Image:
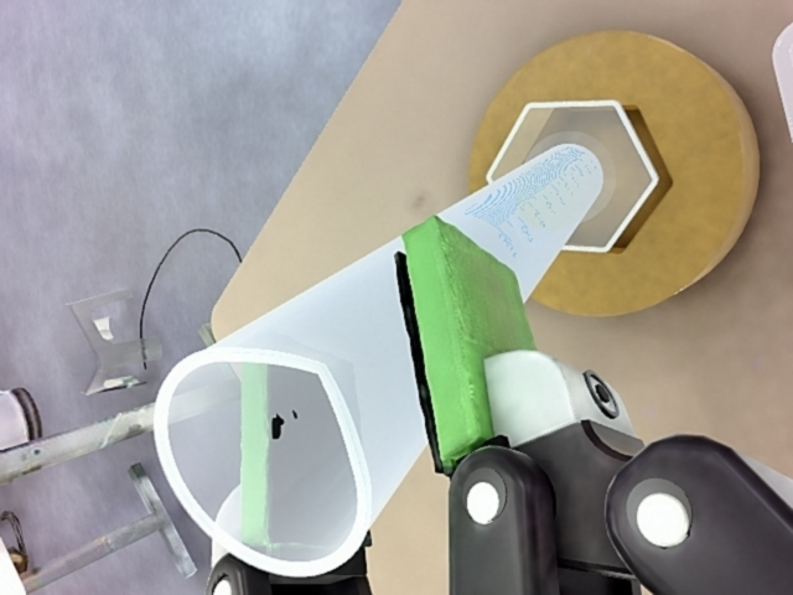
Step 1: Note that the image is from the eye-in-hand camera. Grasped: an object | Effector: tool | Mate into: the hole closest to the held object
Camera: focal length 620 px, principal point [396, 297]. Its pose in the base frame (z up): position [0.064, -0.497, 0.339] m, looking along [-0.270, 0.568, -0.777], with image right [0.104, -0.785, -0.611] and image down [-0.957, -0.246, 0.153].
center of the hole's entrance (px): [587, 179]
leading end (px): [568, 177]
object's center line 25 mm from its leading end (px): [559, 186]
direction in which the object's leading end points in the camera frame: [0.40, -0.32, 0.86]
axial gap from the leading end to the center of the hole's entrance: 20.2 mm
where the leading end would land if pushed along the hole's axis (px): [585, 177]
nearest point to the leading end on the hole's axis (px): [571, 179]

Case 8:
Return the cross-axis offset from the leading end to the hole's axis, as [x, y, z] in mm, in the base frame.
[-0.9, -1.5, 0.0]

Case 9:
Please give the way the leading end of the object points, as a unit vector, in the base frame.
[0.12, 0.25, -0.96]

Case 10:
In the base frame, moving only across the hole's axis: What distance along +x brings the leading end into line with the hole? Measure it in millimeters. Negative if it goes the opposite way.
-0.9

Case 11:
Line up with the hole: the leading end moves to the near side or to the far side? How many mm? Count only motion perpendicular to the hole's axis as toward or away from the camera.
1.3 mm to the near side

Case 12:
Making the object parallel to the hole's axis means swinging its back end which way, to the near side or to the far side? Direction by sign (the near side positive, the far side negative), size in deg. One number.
-13

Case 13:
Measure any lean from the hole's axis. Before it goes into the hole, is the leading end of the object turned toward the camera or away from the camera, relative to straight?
away

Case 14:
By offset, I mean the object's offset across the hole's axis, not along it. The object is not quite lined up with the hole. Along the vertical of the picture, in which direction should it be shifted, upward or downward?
Downward

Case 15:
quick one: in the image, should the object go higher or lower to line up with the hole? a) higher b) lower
b

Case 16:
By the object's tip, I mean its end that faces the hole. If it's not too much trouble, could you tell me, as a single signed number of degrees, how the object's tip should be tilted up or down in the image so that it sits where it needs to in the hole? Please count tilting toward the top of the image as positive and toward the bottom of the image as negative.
-9°

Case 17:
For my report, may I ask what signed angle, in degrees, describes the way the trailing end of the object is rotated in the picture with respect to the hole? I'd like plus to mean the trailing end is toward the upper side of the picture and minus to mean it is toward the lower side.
-9°
